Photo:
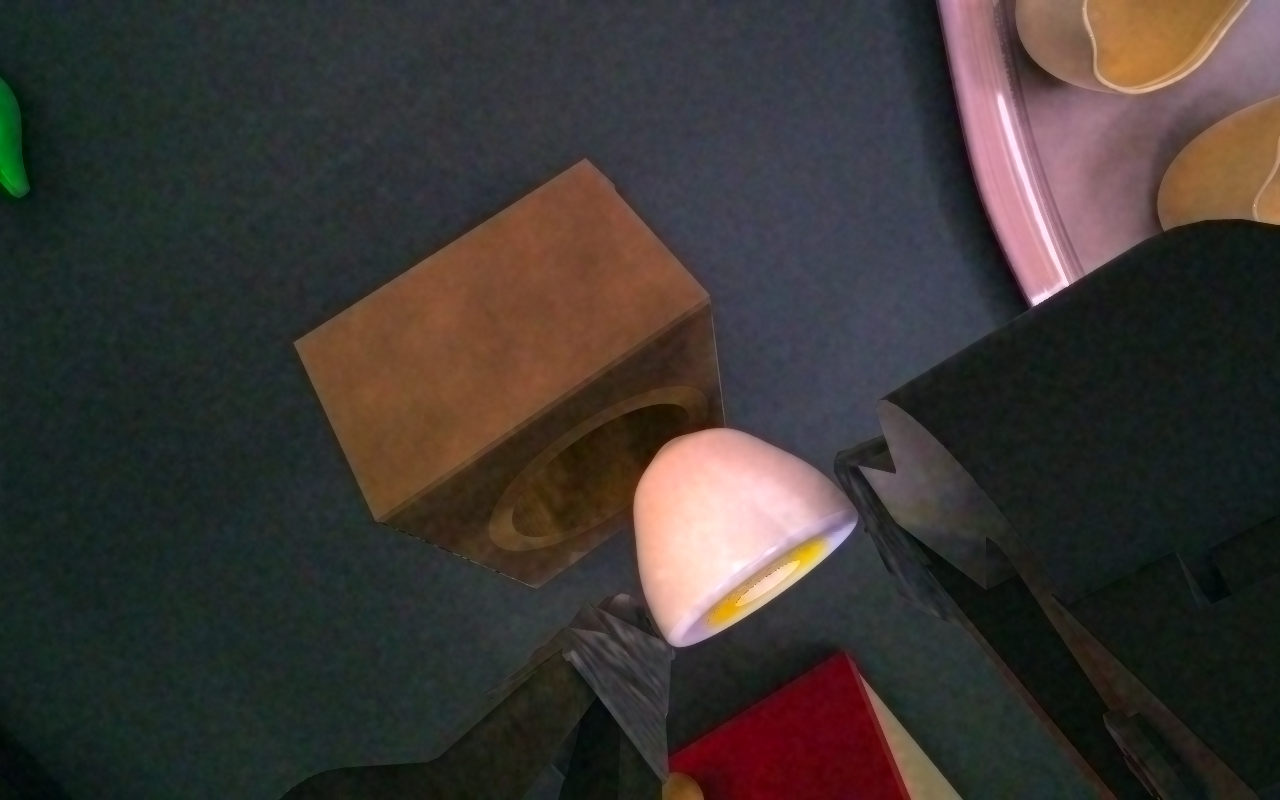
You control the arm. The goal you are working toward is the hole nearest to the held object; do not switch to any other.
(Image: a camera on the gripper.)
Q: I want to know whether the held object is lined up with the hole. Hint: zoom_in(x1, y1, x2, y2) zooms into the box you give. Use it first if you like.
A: zoom_in(440, 180, 990, 730)
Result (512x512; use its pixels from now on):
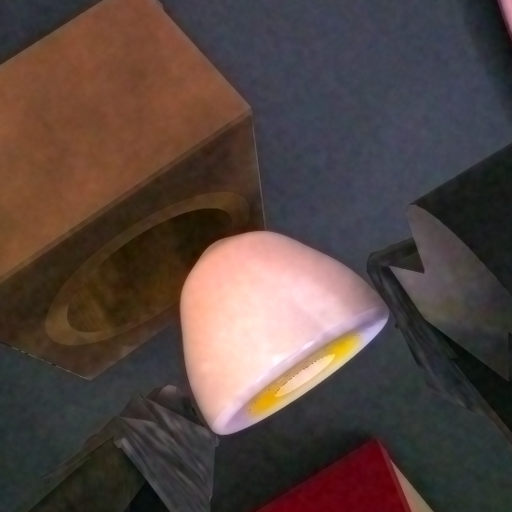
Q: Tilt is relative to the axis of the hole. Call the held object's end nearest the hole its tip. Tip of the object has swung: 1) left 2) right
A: 2
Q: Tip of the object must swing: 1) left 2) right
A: 1
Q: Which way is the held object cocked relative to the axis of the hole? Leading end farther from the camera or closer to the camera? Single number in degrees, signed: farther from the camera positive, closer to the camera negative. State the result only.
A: 2
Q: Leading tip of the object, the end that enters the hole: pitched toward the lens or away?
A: Away
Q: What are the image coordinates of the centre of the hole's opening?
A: (153, 273)
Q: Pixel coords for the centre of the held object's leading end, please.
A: (213, 245)
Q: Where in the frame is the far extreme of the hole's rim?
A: (174, 296)
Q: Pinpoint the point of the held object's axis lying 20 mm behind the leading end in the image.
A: (269, 324)
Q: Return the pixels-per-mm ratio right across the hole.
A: 4.8
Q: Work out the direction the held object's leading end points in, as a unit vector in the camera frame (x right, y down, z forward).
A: [-0.51, -0.73, 0.46]
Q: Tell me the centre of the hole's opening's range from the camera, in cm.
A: 12.4 cm
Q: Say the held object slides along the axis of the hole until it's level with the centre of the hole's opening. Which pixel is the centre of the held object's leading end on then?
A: (205, 235)
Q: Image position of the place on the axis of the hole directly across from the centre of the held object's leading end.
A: (161, 284)
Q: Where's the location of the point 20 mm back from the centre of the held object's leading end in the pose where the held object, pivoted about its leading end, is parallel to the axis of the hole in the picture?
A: (272, 323)
